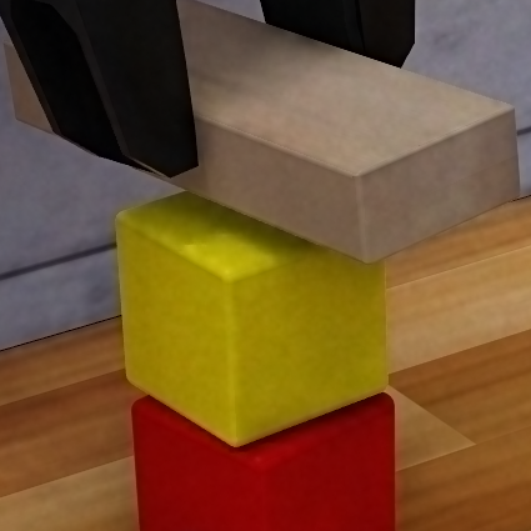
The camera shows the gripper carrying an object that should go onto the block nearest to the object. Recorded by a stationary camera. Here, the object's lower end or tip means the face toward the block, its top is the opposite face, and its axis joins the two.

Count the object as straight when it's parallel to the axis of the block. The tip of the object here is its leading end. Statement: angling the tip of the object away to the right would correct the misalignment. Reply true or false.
false
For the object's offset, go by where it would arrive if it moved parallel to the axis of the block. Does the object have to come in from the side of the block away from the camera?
Yes
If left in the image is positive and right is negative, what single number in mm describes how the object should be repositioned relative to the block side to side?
+1.3 mm
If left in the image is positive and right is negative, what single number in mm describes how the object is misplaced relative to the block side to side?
-1.3 mm
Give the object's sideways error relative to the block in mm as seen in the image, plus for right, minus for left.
+1.3 mm
